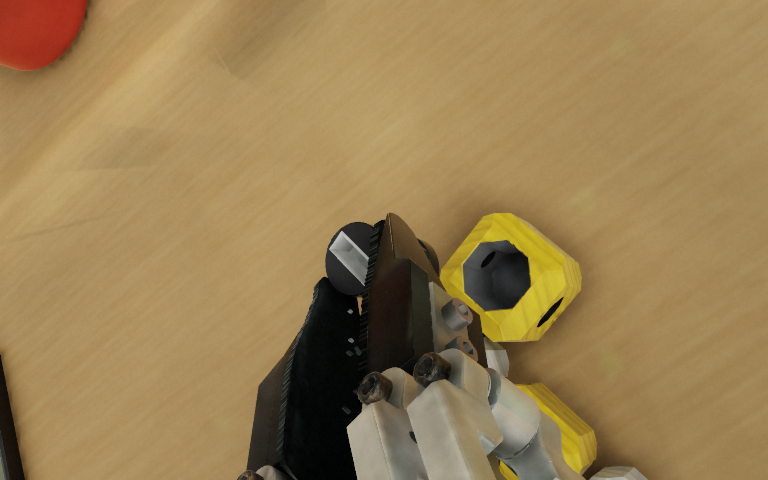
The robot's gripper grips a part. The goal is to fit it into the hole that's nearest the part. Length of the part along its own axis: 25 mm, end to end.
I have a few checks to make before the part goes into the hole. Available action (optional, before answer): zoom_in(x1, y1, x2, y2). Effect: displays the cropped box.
zoom_in(280, 100, 590, 410)
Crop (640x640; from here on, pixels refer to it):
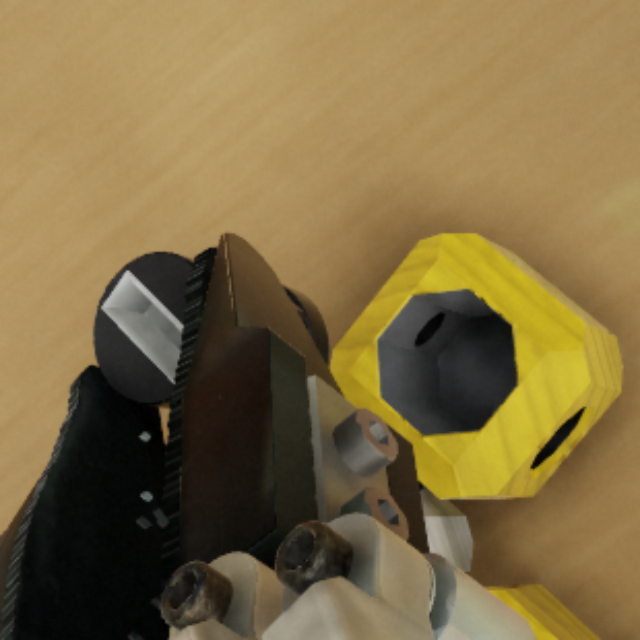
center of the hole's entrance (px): (444, 361)
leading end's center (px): (276, 354)
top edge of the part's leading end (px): (292, 288)
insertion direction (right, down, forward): [0.42, 0.12, 0.90]
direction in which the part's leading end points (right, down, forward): [0.57, 0.15, 0.81]
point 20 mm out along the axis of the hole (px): (392, 347)
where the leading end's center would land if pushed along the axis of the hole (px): (321, 364)
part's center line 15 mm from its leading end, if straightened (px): (225, 343)
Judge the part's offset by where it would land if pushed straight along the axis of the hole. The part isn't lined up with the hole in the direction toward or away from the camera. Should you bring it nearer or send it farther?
Nearer
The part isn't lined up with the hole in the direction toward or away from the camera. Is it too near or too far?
Too far
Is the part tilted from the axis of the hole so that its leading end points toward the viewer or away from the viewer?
toward
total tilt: 10°
